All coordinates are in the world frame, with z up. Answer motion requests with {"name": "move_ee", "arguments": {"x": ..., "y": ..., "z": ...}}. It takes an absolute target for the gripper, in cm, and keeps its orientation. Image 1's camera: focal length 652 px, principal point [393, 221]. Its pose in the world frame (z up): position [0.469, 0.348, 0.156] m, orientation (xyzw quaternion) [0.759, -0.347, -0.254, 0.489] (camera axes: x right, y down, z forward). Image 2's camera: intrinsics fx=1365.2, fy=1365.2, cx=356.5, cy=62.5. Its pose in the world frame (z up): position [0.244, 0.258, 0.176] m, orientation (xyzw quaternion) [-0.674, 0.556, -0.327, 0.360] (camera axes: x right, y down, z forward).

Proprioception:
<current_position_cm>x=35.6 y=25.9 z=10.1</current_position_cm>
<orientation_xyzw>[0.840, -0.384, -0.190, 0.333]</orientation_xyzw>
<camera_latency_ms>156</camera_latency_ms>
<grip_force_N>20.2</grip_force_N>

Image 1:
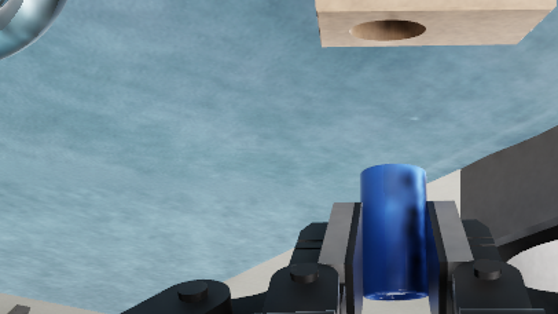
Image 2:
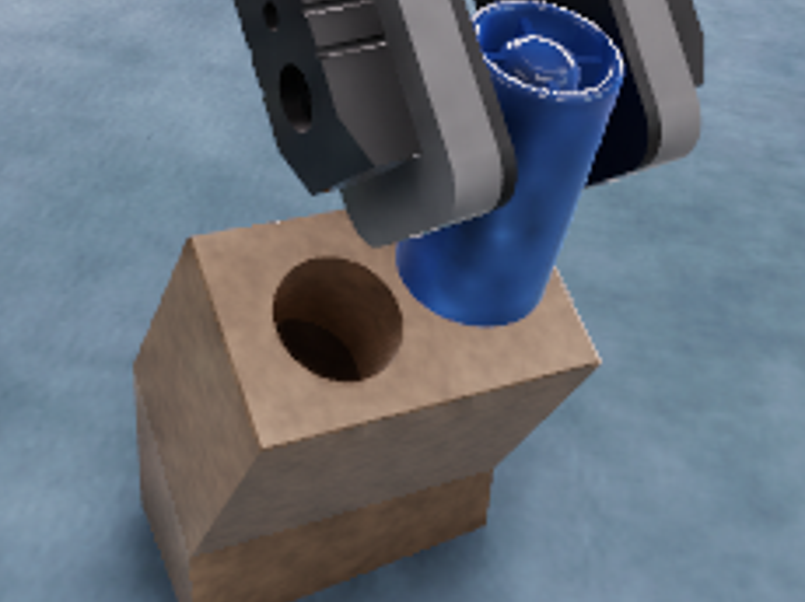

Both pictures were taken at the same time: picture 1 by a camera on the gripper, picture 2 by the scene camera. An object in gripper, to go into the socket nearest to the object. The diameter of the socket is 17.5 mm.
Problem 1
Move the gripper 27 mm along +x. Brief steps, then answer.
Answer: Now at x=35.6 y=25.9 z=10.1
Move by x=2.7 y=0.0 z=0.0
x: 35.6 + 2.7 = 38.3
y: 25.9 + 0.0 = 25.9
z: 10.1 + 0.0 = 10.1
Answer: {"name": "move_ee", "arguments": {"x": 38.3, "y": 25.9, "z": 10.1}}
